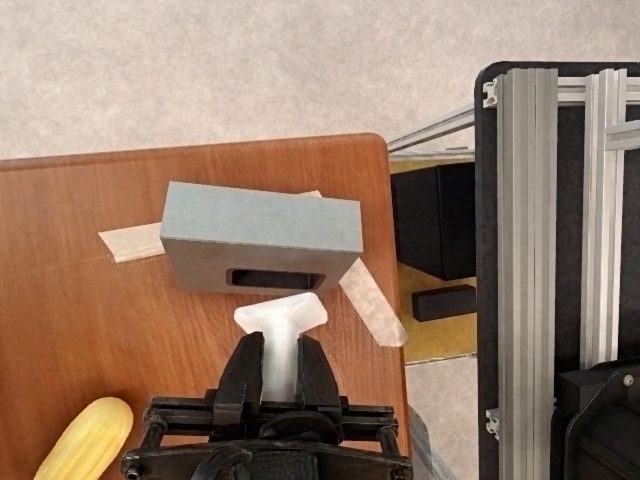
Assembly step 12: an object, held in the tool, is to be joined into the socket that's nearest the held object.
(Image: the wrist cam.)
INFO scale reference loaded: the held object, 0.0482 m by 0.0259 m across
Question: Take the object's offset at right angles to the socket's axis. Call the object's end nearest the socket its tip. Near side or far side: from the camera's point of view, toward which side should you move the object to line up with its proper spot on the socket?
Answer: Far side
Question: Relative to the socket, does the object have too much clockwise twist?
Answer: No.
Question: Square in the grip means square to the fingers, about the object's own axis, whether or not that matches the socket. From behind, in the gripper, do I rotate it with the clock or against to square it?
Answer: with
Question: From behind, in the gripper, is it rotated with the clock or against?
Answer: against
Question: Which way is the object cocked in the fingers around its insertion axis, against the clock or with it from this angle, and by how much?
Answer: Against the clock, 27.0°
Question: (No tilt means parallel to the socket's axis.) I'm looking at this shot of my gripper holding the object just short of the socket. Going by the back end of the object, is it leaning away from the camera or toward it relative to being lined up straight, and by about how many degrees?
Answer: Toward the camera, 17.9°
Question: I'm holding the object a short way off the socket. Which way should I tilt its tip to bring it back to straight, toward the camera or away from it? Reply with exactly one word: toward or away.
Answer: toward
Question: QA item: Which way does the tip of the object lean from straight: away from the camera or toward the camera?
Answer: The tip leans 17.9° away from the camera.
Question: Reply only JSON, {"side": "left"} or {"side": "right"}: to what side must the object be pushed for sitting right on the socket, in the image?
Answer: {"side": "left"}
